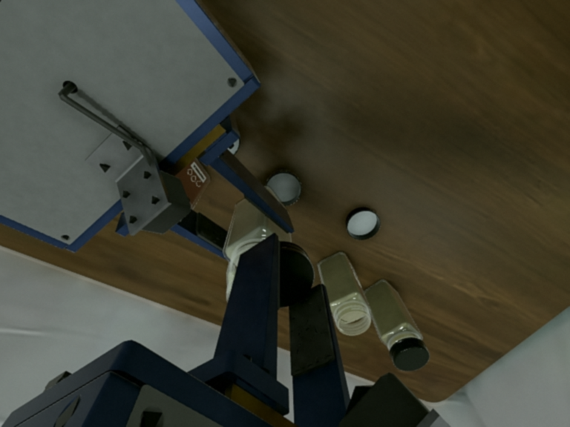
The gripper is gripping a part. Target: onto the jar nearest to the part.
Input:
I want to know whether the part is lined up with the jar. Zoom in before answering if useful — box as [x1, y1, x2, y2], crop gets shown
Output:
[220, 160, 370, 310]
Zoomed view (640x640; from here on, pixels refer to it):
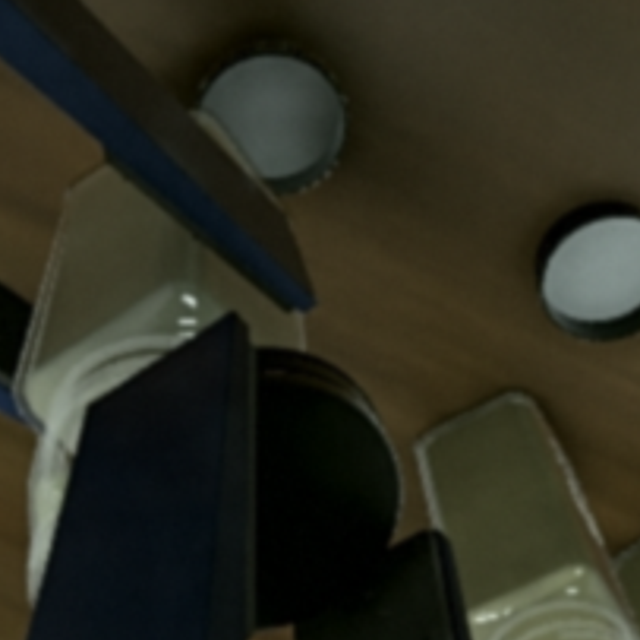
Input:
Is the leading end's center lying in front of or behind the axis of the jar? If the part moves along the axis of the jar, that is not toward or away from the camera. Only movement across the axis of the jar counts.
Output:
In front
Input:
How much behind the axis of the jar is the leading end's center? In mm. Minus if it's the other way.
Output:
-6.9
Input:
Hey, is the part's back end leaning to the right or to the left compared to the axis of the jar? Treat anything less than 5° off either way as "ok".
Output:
Right
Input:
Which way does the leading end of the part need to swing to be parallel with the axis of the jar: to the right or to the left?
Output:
Right
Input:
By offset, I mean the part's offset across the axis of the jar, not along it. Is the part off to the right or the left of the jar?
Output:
It's off to the right.
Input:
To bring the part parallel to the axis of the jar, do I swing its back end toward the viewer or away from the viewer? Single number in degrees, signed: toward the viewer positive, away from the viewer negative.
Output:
-6
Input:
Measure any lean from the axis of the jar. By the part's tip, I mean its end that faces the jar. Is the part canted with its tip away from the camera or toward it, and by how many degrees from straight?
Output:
Tip away from the camera, 6°
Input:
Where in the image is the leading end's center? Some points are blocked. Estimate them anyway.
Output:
(252,470)
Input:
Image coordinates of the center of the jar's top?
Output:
(158,485)
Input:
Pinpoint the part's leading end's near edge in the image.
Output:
(255,344)
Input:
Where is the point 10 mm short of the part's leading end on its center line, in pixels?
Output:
(265,507)
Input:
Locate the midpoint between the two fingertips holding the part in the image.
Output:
(275,480)
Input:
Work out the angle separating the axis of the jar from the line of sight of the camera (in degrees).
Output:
38
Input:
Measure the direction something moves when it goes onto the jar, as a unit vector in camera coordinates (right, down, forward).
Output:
[-0.03, -0.43, 0.90]
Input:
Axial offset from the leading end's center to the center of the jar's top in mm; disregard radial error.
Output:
5.0 mm
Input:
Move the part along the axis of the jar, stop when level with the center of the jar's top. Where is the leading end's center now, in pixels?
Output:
(251,450)
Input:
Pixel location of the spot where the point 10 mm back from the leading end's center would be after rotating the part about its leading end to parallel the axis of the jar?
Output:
(253,513)
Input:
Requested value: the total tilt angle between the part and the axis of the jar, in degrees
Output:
11
